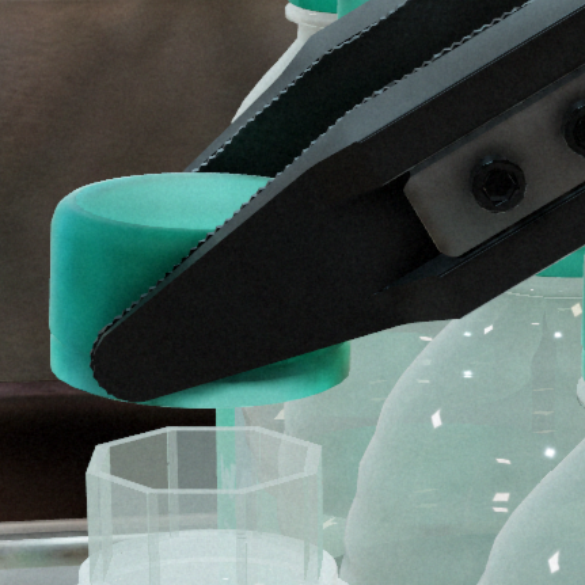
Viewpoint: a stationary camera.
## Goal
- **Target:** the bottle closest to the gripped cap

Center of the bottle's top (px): (205, 458)
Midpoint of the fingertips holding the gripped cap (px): (92, 343)
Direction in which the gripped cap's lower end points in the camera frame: [-0.02, 0.94, 0.34]
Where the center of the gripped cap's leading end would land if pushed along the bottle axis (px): (202, 456)
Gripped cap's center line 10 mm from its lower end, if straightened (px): (198, 274)
